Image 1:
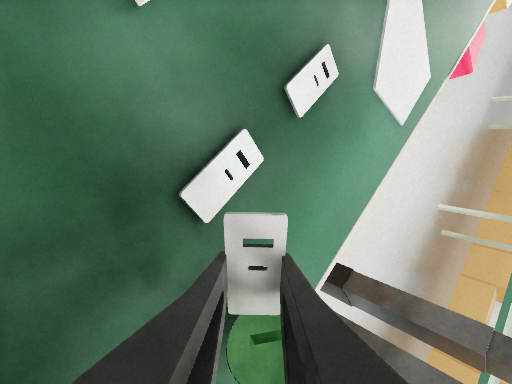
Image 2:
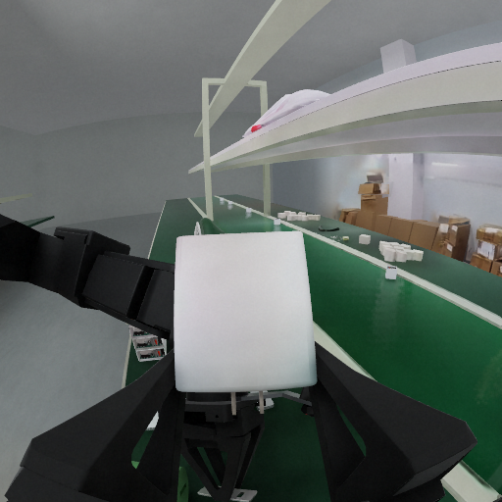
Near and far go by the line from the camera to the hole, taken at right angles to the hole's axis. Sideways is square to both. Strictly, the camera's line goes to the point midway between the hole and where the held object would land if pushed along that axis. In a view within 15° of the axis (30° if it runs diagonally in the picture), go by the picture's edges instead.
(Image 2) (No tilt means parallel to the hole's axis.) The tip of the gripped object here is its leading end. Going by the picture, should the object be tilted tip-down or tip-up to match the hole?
tip-down
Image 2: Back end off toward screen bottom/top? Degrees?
Toward screen bottom, 10°
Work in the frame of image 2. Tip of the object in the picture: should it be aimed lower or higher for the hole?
lower
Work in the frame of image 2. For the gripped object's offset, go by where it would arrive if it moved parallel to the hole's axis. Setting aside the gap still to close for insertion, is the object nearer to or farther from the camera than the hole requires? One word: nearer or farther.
farther
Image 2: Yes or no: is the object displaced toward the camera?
No
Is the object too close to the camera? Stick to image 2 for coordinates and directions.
No.
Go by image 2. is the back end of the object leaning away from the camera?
no
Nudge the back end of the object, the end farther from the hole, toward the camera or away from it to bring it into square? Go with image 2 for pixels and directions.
Away from it
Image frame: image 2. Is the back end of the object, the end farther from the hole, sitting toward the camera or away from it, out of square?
Toward the camera
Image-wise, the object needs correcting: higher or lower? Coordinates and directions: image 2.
Lower
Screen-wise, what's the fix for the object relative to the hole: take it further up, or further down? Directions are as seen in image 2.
Take it further down on the screen.
